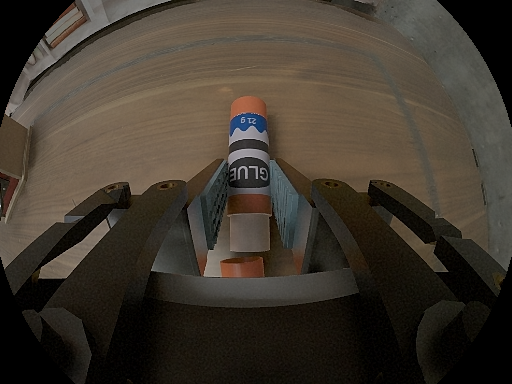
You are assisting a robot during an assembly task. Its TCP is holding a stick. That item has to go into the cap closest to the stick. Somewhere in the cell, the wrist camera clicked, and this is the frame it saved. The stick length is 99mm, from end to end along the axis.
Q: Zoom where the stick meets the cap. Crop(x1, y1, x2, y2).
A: crop(150, 150, 330, 330)
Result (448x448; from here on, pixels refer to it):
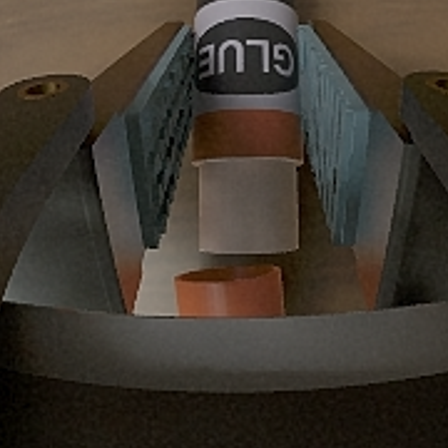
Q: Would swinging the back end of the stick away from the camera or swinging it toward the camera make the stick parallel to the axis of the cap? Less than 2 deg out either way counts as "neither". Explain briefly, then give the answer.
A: Leading end at (249, 249)
50 mm back along its center line: (246, 44)
If it were straight, that would be at (230, 44)
The difference has a component of 0.6 px away from the camera
At about 1.4 px/mm, that's 0.6 / 1.4 = 0.4 mm
Its back end leans asin(0.4 / 50) = 0° that way
Answer: neither
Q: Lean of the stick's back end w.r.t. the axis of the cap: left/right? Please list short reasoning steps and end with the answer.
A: Leading end at (249, 249)
50 mm back along its center line: (246, 44)
If it were straight, that would be at (230, 44)
The difference has a component of 16.0 px right
At about 3.99 px/mm, that's 16.0 / 3.99 = 4.0 mm
Its back end leans asin(4.0 / 50) = 5° that way, so its leading end points left
Answer: right
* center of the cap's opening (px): (227, 273)
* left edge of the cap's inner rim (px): (179, 276)
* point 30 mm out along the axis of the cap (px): (215, 152)
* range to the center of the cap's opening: 11.3 cm
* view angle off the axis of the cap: 82 deg
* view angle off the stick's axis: 85 deg
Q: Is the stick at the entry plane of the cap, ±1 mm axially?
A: no
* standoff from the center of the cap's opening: 6.0 mm
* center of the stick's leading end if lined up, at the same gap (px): (224, 249)
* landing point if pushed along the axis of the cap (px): (251, 274)
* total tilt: 5 deg
